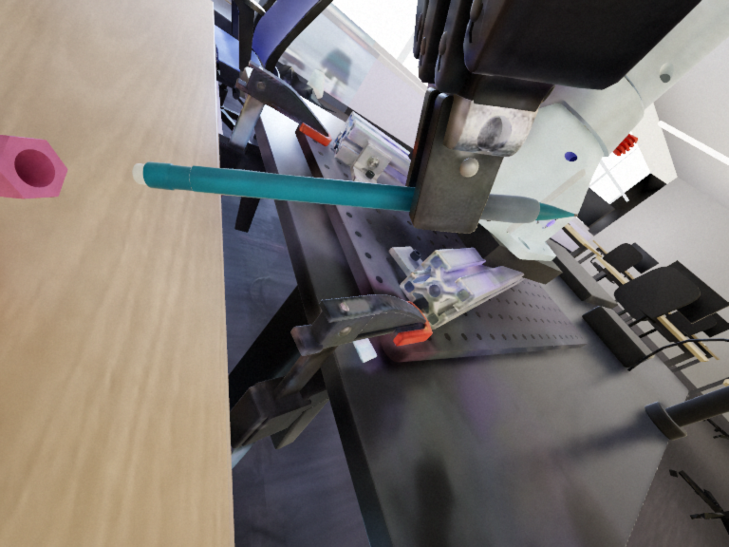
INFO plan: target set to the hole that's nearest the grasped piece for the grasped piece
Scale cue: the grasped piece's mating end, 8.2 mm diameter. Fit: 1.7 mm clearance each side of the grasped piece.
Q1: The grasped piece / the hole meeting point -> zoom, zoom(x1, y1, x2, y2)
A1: zoom(0, 0, 340, 340)
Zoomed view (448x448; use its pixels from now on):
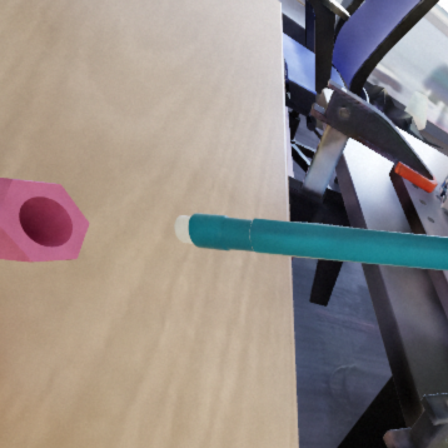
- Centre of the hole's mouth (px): (47, 222)
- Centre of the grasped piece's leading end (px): (181, 229)
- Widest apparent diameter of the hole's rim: 58 px
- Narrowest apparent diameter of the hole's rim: 45 px
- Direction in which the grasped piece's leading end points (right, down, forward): [-0.99, -0.07, -0.11]
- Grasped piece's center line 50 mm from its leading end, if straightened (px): (387, 249)
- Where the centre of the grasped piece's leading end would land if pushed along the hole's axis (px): (45, 215)

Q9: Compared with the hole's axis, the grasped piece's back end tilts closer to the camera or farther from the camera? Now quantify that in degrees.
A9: Farther, 8°

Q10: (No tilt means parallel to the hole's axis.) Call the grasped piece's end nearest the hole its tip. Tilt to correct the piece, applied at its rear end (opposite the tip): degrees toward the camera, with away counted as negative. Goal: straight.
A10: 8°
